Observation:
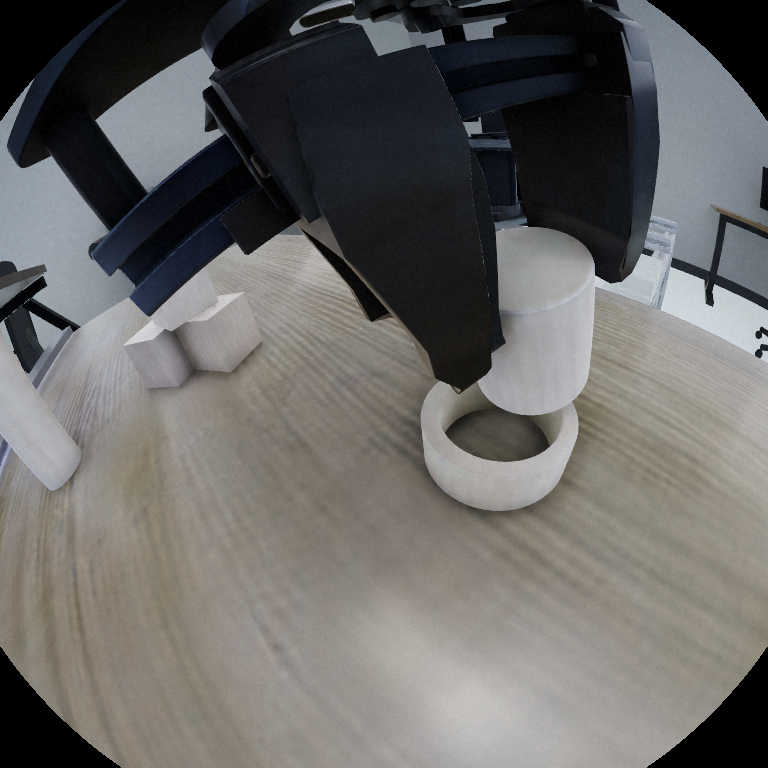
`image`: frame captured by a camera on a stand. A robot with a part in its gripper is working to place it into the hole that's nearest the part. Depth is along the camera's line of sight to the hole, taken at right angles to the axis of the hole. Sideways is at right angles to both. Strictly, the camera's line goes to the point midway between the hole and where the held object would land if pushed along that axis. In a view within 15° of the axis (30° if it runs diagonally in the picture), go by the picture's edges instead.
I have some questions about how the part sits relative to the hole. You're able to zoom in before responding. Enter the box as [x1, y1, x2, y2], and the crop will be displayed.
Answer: [350, 180, 710, 540]
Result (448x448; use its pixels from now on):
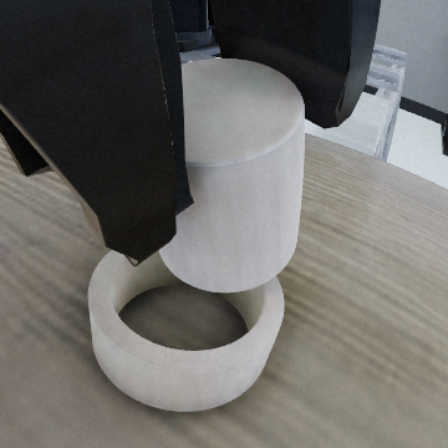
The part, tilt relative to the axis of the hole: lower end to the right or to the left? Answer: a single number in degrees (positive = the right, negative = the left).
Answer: 9.8
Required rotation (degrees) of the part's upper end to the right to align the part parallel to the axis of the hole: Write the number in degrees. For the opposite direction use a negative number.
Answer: 9.8
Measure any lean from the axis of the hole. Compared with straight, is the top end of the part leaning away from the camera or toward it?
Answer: Toward
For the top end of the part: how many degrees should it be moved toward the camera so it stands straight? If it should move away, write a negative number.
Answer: -16.1°
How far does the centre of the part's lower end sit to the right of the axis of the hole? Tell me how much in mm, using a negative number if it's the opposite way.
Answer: 6.2
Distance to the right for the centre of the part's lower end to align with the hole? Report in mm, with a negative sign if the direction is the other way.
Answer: -6.2
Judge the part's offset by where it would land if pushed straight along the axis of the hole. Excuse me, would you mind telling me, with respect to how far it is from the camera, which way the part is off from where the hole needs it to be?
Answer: Too far from the camera
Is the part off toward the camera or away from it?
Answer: away
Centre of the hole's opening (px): (188, 286)
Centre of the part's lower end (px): (226, 230)
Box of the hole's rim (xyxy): [110, 239, 263, 348]
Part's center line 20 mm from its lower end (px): (217, 152)
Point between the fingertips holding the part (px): (218, 148)
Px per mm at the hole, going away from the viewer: 3.4
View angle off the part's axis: 39.6°
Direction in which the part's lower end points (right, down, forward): [0.40, 0.59, 0.70]
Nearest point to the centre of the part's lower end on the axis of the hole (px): (192, 248)
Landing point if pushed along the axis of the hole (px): (220, 267)
